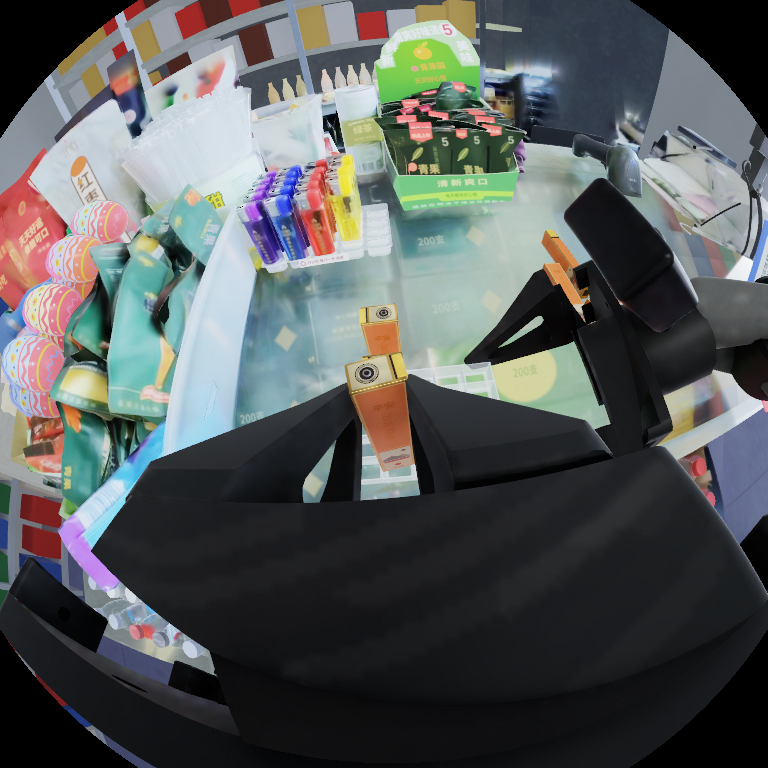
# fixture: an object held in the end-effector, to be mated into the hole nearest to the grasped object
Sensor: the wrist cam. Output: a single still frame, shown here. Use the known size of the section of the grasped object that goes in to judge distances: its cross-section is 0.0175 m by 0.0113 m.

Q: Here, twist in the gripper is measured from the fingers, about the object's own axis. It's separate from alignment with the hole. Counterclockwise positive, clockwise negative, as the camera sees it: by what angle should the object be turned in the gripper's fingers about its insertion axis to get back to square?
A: -9°
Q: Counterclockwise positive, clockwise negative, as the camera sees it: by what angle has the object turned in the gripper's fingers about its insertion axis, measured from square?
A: 9°
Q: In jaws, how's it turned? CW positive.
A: -9°
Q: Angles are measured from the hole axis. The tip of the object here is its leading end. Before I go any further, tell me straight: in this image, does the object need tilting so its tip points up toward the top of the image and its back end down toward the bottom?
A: Yes
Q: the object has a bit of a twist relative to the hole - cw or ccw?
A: ccw
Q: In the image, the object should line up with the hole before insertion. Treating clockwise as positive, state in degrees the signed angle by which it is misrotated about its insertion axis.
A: -9°
